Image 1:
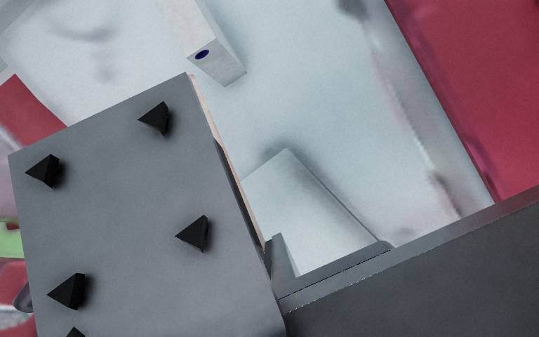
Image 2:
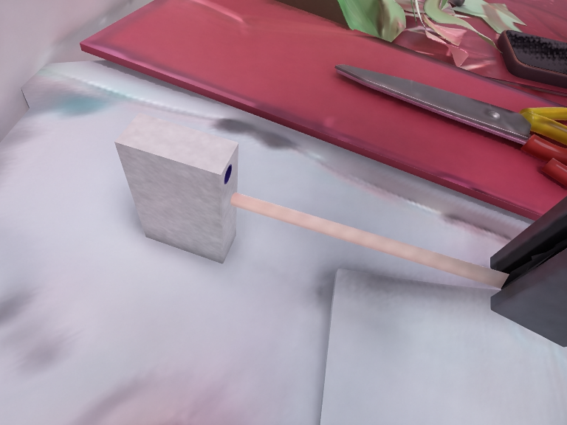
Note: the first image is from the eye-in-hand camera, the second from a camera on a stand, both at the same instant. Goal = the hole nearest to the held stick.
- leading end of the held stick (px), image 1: [189, 76]
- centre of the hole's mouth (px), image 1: [202, 54]
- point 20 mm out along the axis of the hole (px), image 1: [225, 95]
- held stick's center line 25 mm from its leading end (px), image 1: [211, 128]
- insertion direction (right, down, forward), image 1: [-0.49, -0.86, 0.10]
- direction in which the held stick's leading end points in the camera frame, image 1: [-0.40, -0.89, 0.21]
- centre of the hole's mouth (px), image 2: [228, 174]
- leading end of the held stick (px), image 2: [232, 198]
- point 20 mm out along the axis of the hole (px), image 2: [288, 193]
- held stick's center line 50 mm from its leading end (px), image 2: [400, 249]
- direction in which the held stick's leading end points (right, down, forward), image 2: [-0.93, -0.28, 0.22]
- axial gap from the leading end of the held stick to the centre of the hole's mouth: 5 mm
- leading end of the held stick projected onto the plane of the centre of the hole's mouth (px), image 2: [216, 193]
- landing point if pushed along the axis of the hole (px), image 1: [183, 65]

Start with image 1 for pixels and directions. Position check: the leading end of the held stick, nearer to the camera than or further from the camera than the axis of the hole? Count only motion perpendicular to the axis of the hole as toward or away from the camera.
further

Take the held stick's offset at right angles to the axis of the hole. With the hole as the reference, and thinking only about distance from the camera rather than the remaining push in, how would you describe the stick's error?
Further from the camera than the target

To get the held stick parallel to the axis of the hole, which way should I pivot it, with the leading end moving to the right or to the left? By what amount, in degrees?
left, 5°

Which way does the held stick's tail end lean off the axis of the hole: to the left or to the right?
left

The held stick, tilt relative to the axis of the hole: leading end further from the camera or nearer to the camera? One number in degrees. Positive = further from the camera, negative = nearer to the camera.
6
